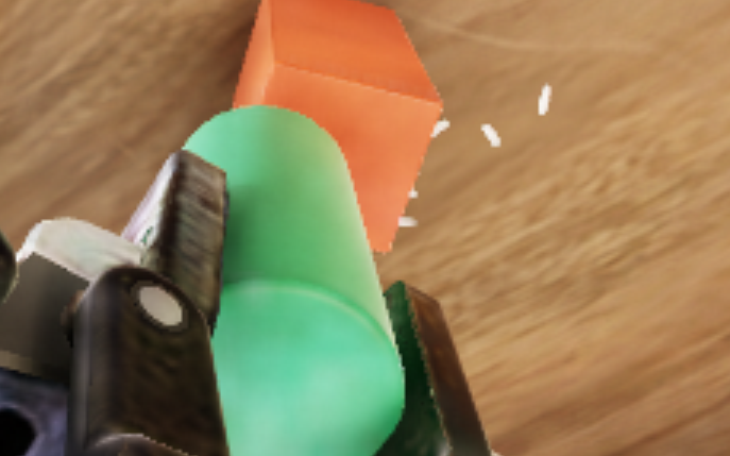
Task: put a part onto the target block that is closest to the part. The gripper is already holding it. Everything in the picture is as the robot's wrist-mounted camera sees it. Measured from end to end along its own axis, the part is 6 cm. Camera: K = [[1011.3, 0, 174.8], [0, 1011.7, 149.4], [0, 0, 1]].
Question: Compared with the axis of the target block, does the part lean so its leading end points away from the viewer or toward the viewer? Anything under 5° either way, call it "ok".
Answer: ok
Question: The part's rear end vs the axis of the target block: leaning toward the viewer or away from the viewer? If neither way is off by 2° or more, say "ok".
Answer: ok
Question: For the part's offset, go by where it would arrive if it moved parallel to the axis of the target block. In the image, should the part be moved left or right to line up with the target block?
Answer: Right
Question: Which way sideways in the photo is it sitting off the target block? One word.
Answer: left
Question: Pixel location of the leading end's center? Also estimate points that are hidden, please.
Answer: (261, 185)
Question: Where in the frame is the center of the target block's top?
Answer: (333, 161)
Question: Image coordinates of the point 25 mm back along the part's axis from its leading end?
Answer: (263, 256)
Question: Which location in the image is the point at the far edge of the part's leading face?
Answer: (270, 264)
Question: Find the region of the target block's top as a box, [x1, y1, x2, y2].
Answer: [227, 59, 446, 255]
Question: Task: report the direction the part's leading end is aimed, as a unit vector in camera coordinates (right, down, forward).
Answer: [0.07, -0.37, 0.93]
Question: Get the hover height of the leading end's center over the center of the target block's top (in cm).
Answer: 0.47
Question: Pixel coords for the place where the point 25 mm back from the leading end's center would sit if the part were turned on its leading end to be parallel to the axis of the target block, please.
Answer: (263, 258)
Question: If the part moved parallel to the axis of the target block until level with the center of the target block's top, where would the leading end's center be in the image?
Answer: (260, 174)
